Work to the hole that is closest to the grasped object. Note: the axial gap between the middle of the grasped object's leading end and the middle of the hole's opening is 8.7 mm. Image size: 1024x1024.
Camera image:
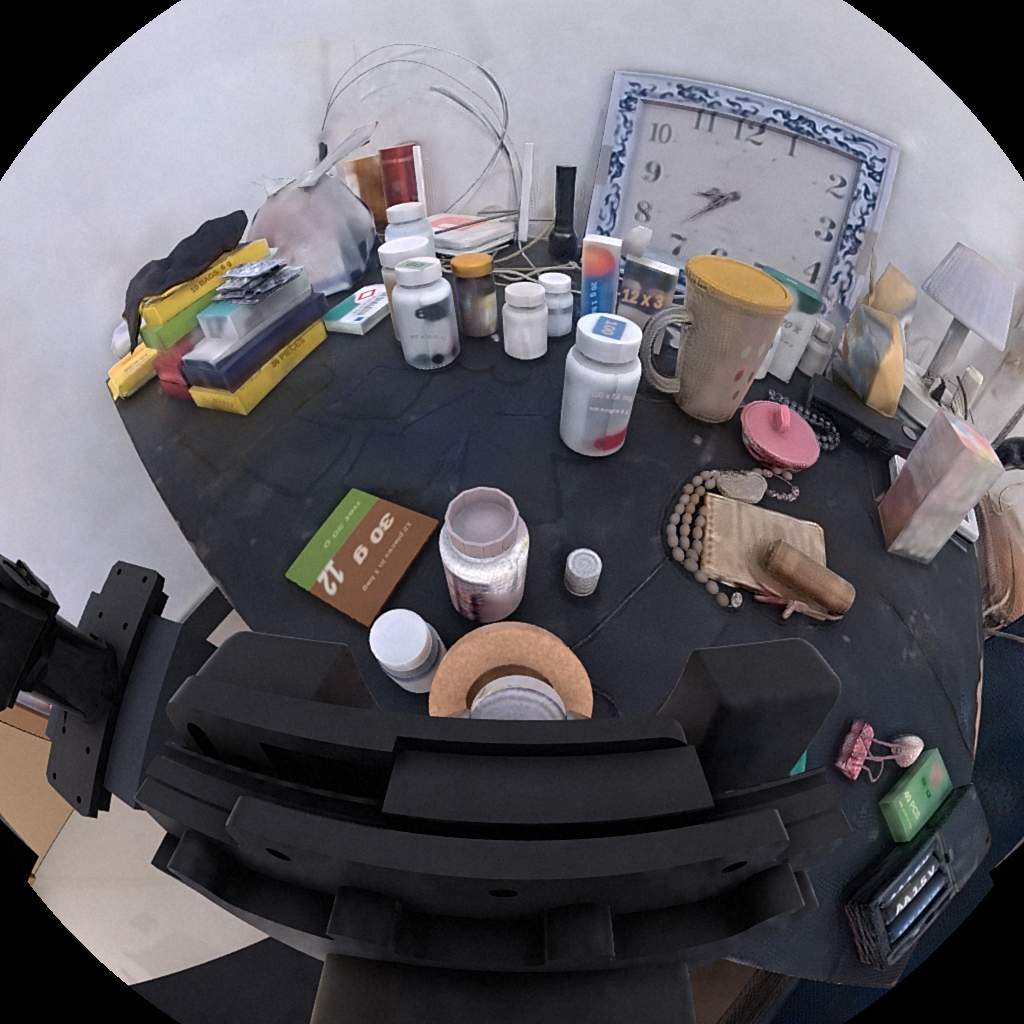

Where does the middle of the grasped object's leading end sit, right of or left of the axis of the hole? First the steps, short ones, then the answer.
Leading end at (518, 716), hole at (511, 708)
Gap along the axis ≈ 8.7 mm
Pushed straight in, it lands at (516, 708)
Its miss has a component of 4.7 px right
Scale that way ≈ 2.43 px/mm
Offset = 4.7 / 2.43 = 1.9 mm
Final answer: right
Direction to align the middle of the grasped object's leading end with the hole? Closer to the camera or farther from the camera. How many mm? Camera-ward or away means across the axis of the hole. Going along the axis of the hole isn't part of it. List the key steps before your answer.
Leading end at (518, 716), hole at (511, 708)
Gap along the axis ≈ 8.7 mm
Pushed straight in, it lands at (516, 708)
Its miss has a component of 1.3 px farther from the camera
Scale that way ≈ 2.19 px/mm
Offset = 1.3 / 2.19 = 0.6 mm
Final answer: closer, 0.6 mm
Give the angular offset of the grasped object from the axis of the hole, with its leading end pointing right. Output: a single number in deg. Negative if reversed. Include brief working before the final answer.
Leading end at (518, 716)
10 mm back along its center line: (517, 728)
If it were straight, that would be at (520, 726)
The difference has a component of 2.8 px left
At about 2.71 px/mm, that's 2.8 / 2.71 = 1.0 mm
Its back end leans asin(1.0 / 10) = 6° that way, so its leading end points right
Final answer: 6
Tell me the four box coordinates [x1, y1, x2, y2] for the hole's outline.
[464, 664, 558, 748]
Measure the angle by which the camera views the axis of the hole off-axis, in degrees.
21°
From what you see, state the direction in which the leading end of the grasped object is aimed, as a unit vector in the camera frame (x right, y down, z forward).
[0.03, 0.01, 1.00]
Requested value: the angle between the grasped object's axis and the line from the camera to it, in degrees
27°
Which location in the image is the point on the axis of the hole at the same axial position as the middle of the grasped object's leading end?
(513, 715)
